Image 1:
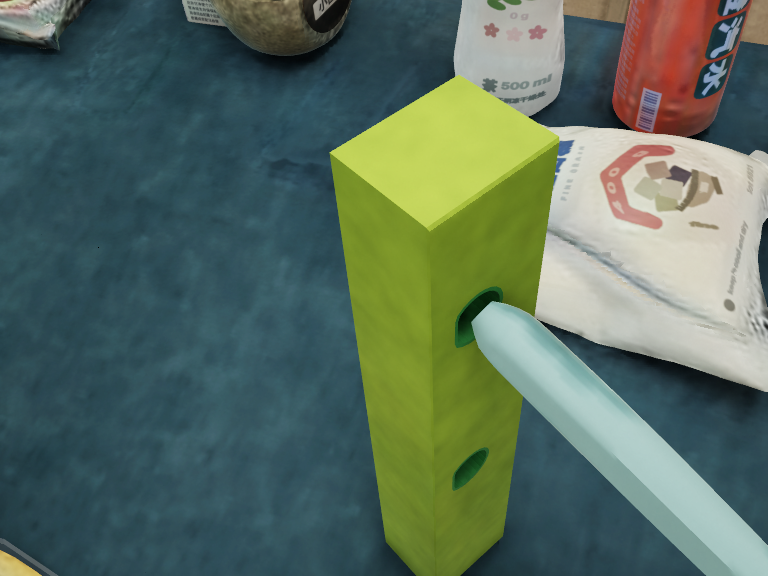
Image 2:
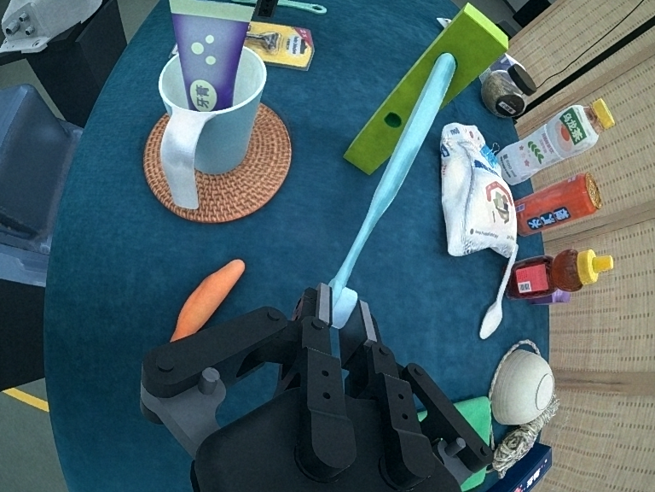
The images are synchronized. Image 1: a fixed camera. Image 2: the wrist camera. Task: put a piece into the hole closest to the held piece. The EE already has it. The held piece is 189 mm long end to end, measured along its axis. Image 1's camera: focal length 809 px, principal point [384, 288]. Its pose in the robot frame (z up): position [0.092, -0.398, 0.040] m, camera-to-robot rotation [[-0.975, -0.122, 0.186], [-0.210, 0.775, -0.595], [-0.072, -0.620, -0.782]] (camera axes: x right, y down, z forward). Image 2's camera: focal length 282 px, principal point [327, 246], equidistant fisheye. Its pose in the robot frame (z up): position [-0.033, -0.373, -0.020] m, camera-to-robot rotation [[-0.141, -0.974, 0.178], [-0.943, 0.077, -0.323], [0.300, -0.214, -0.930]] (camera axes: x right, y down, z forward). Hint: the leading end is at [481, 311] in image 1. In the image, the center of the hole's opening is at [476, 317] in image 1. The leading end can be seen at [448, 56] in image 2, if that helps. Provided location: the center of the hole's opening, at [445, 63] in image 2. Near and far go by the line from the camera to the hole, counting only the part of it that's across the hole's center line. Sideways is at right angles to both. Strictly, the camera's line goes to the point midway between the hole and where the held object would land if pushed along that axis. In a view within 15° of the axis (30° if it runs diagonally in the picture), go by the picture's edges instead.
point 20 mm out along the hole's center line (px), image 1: [541, 370]
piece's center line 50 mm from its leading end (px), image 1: [650, 476]
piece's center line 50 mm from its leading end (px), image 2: [424, 110]
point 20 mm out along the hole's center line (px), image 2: [440, 74]
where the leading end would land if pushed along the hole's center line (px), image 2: [449, 54]
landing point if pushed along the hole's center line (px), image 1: [471, 303]

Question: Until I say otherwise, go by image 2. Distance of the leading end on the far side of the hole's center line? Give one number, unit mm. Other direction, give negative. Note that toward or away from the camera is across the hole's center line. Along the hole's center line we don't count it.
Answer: -7.5

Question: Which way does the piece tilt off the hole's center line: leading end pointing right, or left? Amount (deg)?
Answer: 0°

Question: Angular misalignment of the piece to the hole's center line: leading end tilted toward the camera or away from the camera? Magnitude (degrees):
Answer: toward, 23°

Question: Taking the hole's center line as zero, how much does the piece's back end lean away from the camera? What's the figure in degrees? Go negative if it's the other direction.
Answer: 23
